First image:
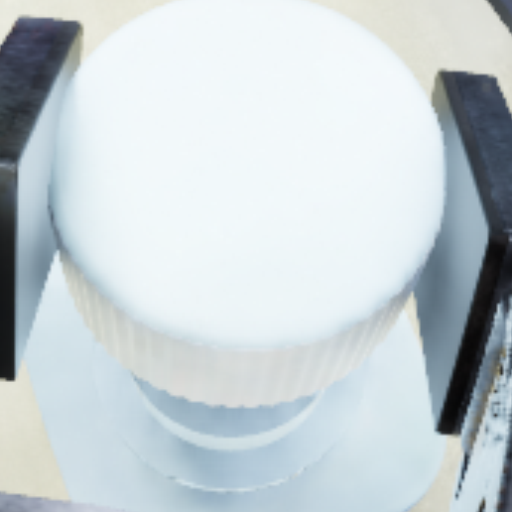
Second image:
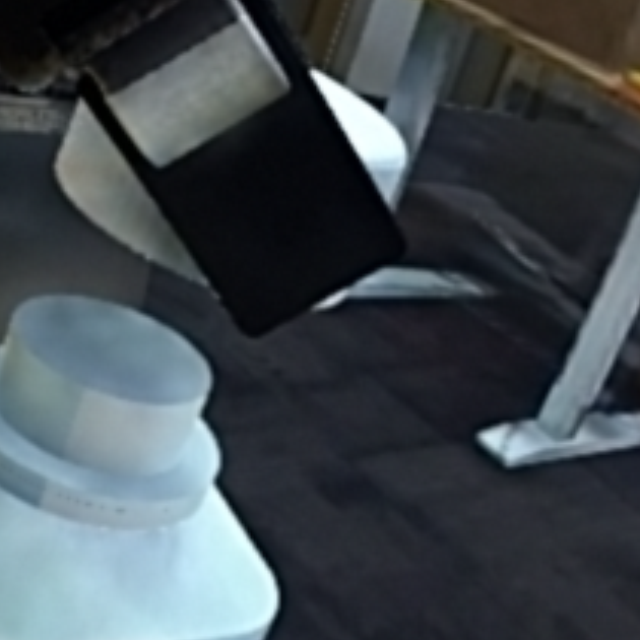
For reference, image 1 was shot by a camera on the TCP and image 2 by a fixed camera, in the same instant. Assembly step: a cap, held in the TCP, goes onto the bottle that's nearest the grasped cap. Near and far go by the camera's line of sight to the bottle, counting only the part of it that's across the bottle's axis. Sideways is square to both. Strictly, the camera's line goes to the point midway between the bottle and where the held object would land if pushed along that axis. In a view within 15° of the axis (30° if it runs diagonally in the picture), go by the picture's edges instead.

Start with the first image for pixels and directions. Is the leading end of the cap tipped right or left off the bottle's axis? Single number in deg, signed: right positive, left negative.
-2
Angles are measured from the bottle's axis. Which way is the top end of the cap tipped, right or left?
It's tipped right.
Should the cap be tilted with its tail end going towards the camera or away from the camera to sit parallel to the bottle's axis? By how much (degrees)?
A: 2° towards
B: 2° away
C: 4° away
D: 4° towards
D
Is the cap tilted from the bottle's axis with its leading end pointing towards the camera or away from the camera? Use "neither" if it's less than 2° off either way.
towards
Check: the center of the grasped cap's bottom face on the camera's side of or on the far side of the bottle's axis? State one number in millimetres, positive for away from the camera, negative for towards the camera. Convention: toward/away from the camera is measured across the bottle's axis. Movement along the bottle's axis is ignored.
5.8
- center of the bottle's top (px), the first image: (231, 329)
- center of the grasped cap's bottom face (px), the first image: (239, 234)
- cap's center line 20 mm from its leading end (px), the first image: (248, 154)
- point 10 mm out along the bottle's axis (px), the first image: (232, 308)
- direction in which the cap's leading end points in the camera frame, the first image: [-0.02, 0.38, 0.92]
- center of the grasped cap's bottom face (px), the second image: (202, 222)
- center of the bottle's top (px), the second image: (113, 347)
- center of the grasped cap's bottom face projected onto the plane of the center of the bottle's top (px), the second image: (154, 358)
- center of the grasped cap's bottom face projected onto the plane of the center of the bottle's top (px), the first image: (236, 286)
